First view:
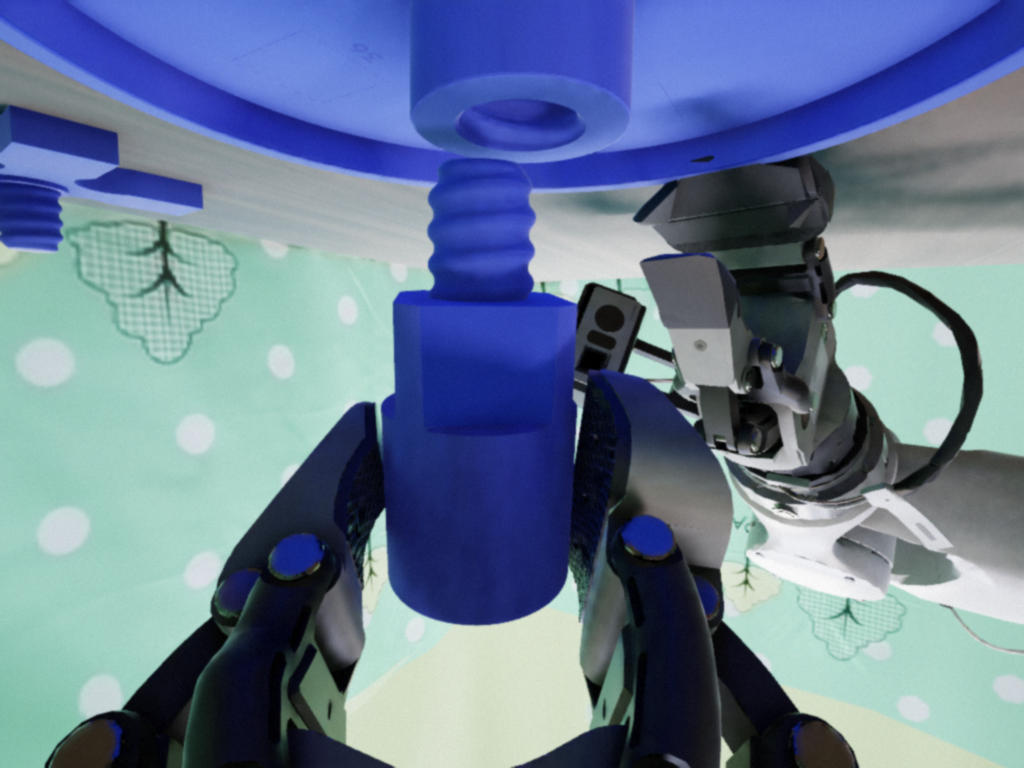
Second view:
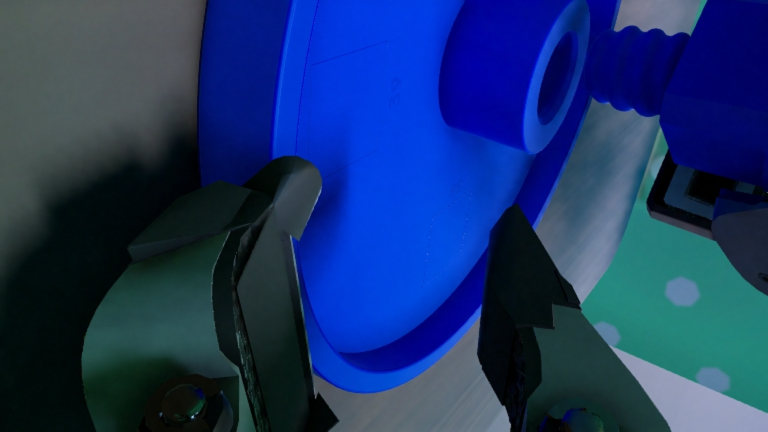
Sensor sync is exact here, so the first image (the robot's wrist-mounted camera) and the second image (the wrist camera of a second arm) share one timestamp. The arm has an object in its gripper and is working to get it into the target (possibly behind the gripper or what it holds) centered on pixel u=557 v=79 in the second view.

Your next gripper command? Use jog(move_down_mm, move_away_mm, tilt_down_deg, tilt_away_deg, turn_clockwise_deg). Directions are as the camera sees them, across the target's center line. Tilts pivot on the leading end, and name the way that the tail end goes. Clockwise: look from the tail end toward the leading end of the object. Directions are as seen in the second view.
jog(6.9, -4.0, 3, 9, 0)
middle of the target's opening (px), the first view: (521, 129)
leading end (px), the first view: (481, 164)
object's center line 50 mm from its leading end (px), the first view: (479, 404)
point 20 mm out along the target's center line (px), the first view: (519, 230)
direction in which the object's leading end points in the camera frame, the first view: [0.02, -0.97, -0.25]
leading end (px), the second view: (596, 61)
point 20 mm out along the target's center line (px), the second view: (630, 98)
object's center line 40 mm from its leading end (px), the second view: (755, 92)
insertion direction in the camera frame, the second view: [-0.83, -0.34, 0.45]
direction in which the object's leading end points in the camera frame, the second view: [-0.75, -0.31, 0.58]
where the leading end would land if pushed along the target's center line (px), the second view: (569, 55)
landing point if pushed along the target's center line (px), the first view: (482, 124)
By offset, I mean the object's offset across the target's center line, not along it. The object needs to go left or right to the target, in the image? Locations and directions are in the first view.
Right
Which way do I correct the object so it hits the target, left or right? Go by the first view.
right
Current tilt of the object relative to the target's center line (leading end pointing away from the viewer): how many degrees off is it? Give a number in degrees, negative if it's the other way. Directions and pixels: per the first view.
-9
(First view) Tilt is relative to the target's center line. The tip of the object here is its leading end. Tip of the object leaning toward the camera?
Yes
